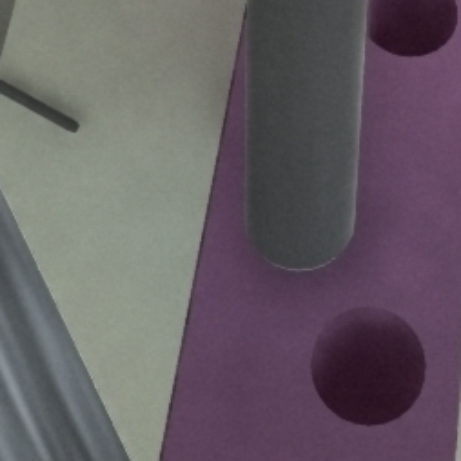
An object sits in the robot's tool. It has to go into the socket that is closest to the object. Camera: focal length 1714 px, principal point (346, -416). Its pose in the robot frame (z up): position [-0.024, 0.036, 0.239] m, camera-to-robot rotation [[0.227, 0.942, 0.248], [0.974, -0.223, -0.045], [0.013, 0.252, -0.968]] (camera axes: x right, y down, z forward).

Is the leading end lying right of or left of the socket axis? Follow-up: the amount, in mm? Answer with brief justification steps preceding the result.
Leading end at (299, 231), socket at (368, 364)
Gap along the axis ≈ 23.1 mm
Pushed straight in, it lands at (295, 321)
Its miss has a component of 76.2 px left
Scale that way ≈ 9.17 px/mm
Offset = 76.2 / 9.17 = 8.3 mm
Answer: 8.3 mm left
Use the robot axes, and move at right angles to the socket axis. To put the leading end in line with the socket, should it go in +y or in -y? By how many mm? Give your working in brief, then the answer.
Move right ≈ 8.3 mm, along [0.30, 0.95, 0.06]
Move away from the camera ≈ -3.8 mm, along [-0.48, 0.20, -0.85]
y: 8.3 × 0.95 + -3.8 × 0.2 = 7.1 mm
Answer: 7.1 mm +y
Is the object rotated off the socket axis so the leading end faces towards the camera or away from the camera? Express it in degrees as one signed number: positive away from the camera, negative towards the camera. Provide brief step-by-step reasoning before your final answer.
Leading end at (299, 231)
20 mm back along its center line: (303, 91)
If it were straight, that would be at (303, 138)
The difference has a component of 49.7 px away from the camera
At about 10.0 px/mm, that's 49.7 / 10.0 = 5.0 mm
Its rear end leans asin(5.0 / 20) = 14° that way, so its leading end points towards the camera
Answer: -14
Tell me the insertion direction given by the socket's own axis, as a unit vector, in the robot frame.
[0.83, -0.22, -0.52]
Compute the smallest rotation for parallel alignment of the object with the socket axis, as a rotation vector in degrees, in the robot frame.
[4, 14, 0]
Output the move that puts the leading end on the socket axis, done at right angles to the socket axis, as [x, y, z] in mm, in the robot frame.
[4.3, 7.1, 3.8]
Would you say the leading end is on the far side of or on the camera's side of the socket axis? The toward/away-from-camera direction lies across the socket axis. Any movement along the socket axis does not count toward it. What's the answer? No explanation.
far side
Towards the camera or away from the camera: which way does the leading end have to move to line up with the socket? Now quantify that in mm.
3.8 mm towards
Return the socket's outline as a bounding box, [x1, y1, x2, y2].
[310, 306, 426, 426]
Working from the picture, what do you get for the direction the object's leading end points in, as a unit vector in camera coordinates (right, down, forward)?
[-0.04, 0.86, 0.52]
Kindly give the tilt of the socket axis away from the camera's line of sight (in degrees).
20
